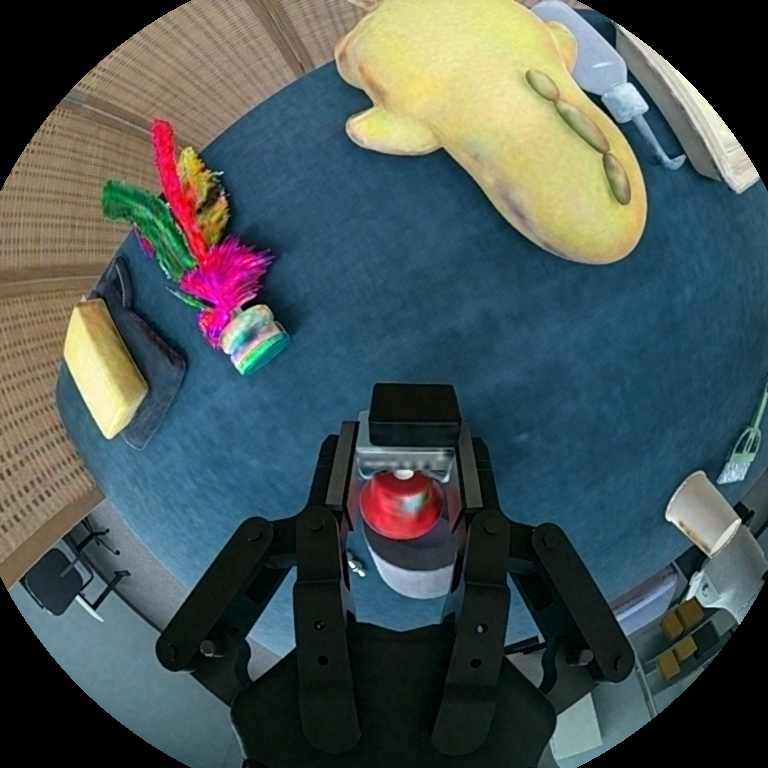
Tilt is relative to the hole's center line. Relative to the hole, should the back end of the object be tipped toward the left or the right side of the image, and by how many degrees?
Toward the left side, 7 degrees
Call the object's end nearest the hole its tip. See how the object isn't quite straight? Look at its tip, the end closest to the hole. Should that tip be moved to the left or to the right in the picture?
Right
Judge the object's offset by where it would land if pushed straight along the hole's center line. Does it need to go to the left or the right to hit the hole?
right
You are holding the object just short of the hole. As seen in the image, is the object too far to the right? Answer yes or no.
No
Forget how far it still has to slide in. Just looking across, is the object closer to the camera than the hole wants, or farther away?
closer
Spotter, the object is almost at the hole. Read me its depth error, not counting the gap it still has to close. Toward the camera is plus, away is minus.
+4.0 mm
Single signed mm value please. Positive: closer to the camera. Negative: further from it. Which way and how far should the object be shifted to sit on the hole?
-4.0
